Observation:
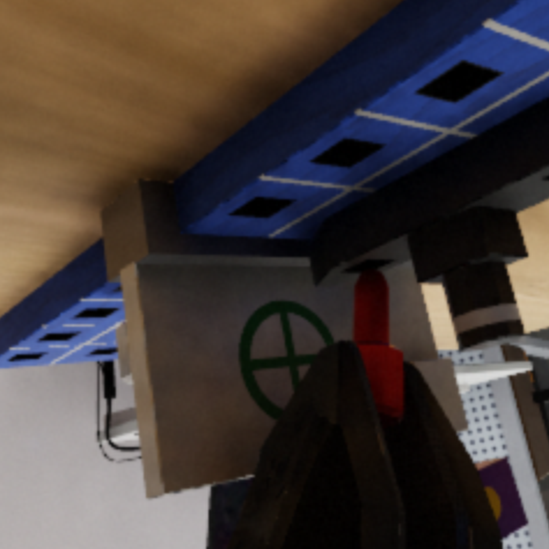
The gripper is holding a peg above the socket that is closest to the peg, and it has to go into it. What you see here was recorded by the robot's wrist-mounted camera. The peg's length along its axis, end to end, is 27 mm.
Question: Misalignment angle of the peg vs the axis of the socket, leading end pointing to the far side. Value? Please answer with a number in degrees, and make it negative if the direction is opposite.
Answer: 16
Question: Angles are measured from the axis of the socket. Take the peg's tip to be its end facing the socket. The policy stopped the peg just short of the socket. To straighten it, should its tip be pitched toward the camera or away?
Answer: Its tip should be pitched toward the camera.
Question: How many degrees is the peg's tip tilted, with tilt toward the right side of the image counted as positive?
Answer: 12°
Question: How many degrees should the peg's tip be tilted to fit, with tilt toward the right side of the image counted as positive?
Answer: -12°
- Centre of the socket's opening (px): (368, 266)
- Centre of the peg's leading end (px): (371, 273)
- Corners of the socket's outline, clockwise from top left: (339, 272), (367, 258), (396, 260), (368, 272)
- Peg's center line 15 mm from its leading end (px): (370, 351)
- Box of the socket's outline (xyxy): [339, 258, 396, 272]
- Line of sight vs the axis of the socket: 77 degrees
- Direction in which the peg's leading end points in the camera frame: [0.03, -0.84, 0.54]
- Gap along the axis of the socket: 0.0016 m
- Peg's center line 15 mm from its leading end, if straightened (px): (389, 355)
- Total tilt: 20 degrees
